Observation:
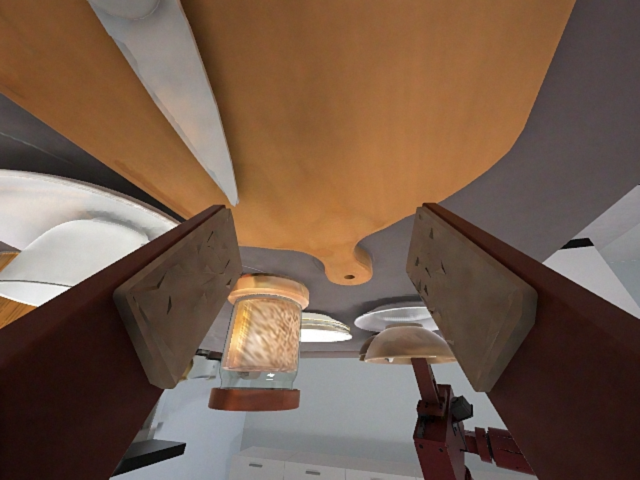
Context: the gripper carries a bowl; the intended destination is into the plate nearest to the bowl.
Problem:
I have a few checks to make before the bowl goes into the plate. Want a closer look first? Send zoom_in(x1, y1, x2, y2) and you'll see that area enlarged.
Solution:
zoom_in(310, 260, 510, 460)
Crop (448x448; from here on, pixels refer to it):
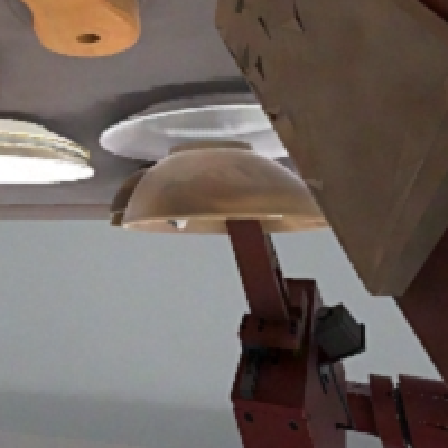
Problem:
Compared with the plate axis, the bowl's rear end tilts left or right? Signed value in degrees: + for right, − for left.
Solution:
0
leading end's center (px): [209, 149]
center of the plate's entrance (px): [220, 140]
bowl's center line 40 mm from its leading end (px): [220, 212]
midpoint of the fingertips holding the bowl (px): [243, 216]
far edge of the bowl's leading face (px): [211, 157]
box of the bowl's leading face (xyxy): [167, 140, 253, 157]
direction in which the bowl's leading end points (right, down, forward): [0.02, -0.84, 0.54]
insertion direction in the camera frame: [0.02, -0.84, 0.54]
